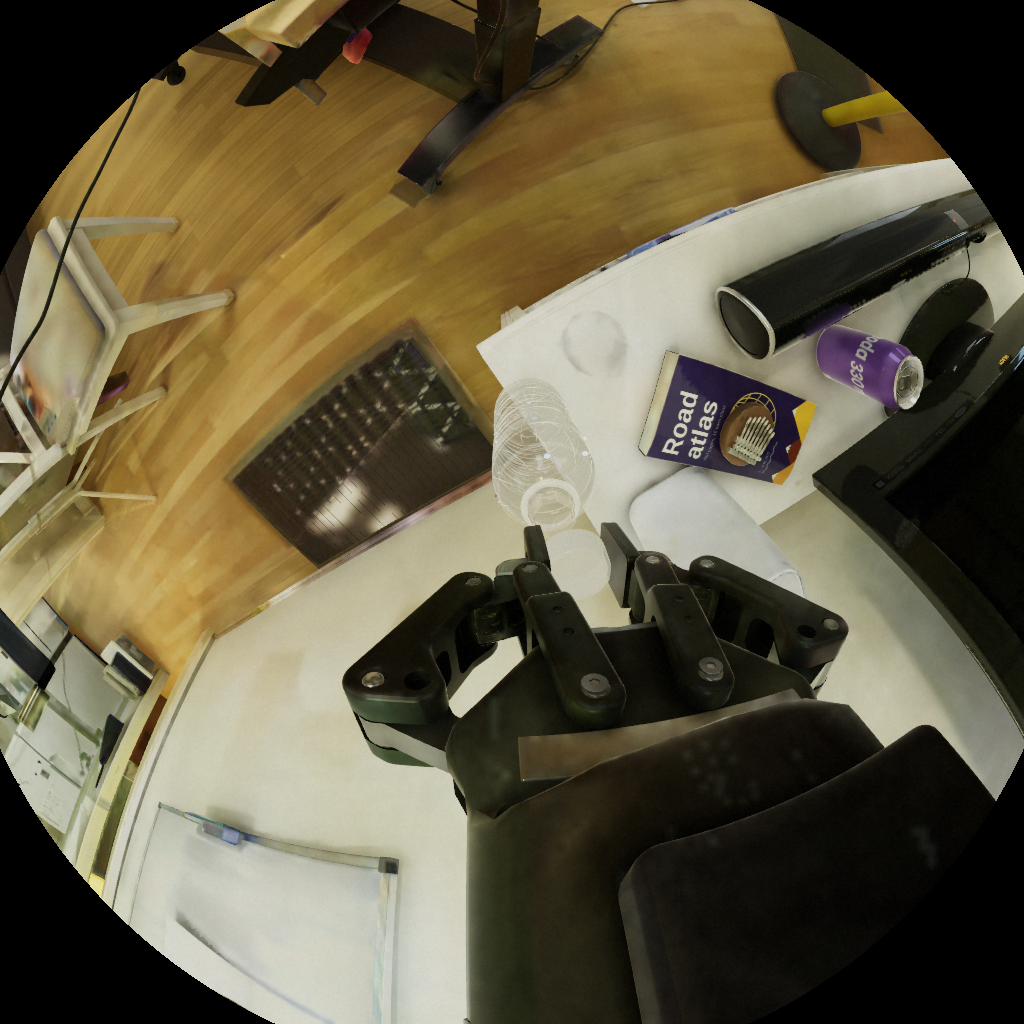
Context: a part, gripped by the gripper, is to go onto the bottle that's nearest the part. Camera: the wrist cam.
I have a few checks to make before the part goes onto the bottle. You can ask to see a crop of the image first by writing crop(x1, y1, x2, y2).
crop(470, 450, 630, 610)
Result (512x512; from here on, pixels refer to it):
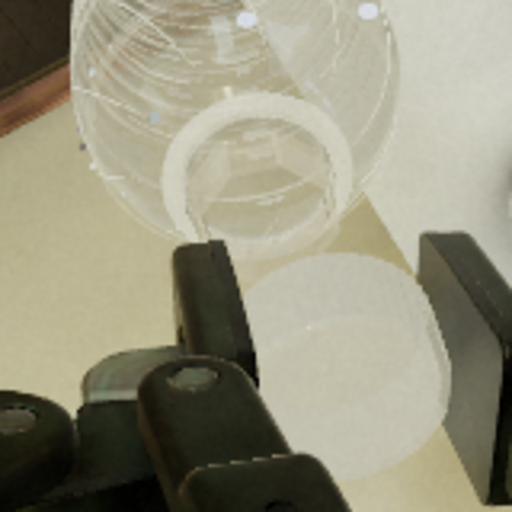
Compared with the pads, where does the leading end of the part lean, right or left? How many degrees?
Right, 1°
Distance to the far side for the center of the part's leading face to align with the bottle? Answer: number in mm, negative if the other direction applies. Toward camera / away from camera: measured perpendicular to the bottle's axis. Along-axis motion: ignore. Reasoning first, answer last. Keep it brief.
Leading end at (328, 340), bottle at (267, 223)
Gap along the axis ≈ 32.5 mm
Pushed straight on, it lands at (296, 208)
Its miss has a component of 7.8 px to the near side
Scale that way ≈ 5.28 px/mm
Offset = 7.8 / 5.28 = 1.5 mm
=> +1.5
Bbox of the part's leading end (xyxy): [221, 251, 433, 419]
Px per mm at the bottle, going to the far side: 5.3
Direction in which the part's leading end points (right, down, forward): [-0.03, -0.53, 0.85]
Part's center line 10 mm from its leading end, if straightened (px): (340, 388)
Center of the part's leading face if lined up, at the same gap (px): (294, 356)
